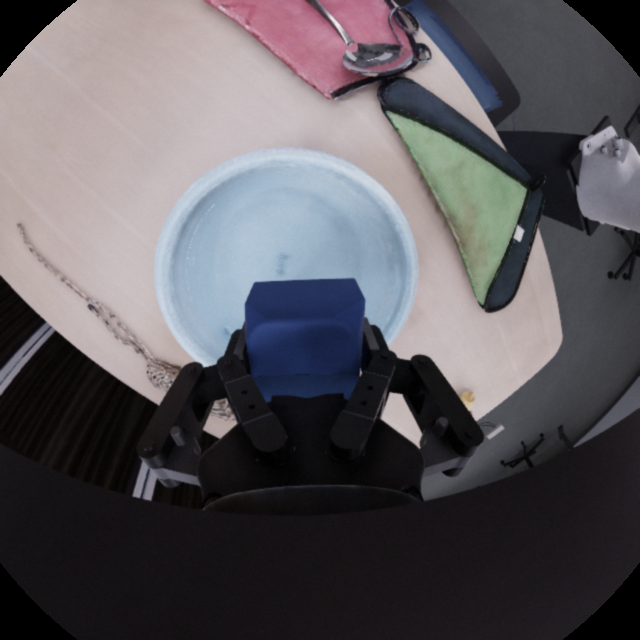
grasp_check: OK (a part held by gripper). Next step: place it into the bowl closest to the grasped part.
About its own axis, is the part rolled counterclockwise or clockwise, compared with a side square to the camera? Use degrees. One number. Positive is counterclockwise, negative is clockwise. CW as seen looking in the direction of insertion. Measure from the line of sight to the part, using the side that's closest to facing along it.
1
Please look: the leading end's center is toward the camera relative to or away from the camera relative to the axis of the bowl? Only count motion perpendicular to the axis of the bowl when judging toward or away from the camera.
Toward
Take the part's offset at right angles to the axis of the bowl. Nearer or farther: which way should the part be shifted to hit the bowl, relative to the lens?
Farther
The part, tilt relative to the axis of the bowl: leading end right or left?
Right
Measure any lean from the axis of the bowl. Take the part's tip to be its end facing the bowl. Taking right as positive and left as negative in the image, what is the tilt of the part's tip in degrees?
3°
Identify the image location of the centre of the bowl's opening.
[286, 288]
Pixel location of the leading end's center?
[306, 325]
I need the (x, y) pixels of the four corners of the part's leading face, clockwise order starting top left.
[253, 281], [355, 277], [350, 361], [264, 364]
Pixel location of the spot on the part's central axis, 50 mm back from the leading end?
[307, 372]
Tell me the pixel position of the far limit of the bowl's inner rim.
[294, 376]
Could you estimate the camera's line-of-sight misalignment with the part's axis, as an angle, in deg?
30°
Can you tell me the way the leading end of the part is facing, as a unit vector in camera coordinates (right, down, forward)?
[-0.06, -0.48, 0.87]
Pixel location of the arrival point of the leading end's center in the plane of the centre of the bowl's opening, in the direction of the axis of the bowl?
[300, 277]
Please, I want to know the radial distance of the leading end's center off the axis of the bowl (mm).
17.4 mm
